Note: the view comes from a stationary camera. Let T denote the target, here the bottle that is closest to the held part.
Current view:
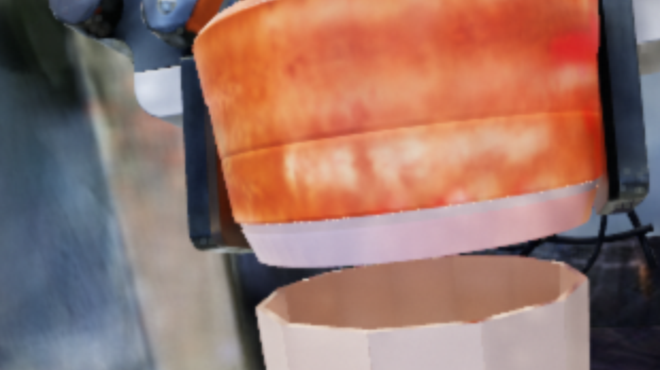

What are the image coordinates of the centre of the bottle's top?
(422, 283)

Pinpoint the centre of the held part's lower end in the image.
(424, 232)

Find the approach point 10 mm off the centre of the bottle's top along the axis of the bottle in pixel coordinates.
(418, 234)

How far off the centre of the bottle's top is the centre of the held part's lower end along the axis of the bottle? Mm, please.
10.0 mm

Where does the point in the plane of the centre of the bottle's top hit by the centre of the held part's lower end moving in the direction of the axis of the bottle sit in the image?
(428, 280)

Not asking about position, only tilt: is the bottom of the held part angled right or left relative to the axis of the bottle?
Right

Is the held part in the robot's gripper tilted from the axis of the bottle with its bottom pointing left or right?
Right

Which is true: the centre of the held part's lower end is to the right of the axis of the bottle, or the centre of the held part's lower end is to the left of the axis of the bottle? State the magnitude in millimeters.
1.3 mm right
